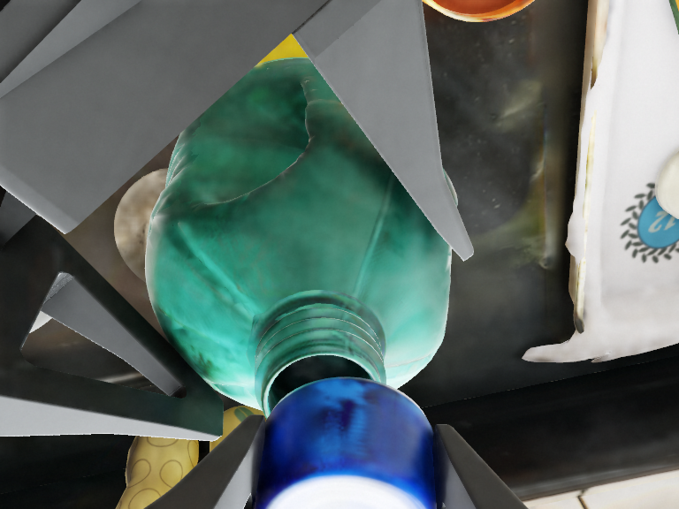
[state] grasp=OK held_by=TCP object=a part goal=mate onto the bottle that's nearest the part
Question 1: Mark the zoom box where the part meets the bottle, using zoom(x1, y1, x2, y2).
zoom(150, 189, 470, 509)
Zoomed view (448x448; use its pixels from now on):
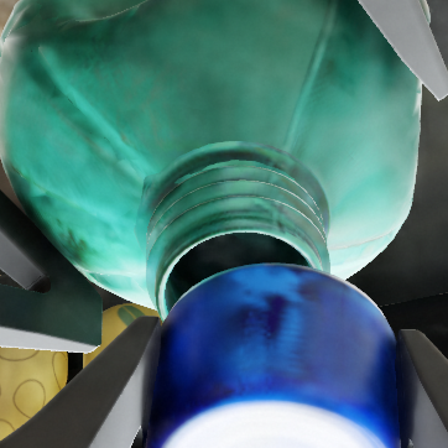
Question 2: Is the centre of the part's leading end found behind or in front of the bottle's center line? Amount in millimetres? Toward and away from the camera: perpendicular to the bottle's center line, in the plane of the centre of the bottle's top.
behind, 0.6 mm
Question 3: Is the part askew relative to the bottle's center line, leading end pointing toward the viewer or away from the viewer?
toward
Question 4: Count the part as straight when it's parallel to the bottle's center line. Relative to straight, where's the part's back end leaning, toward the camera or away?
It's leaning away from the camera.
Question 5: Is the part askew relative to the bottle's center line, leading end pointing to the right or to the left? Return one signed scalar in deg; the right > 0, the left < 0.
8
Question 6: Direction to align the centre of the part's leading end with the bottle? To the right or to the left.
left
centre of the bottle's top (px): (241, 296)
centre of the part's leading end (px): (276, 351)
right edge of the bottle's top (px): (326, 285)
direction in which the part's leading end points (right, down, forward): [0.04, -0.50, 0.87]
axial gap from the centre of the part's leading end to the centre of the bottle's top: 12.0 mm
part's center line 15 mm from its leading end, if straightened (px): (288, 436)
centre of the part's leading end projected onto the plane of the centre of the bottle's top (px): (269, 295)
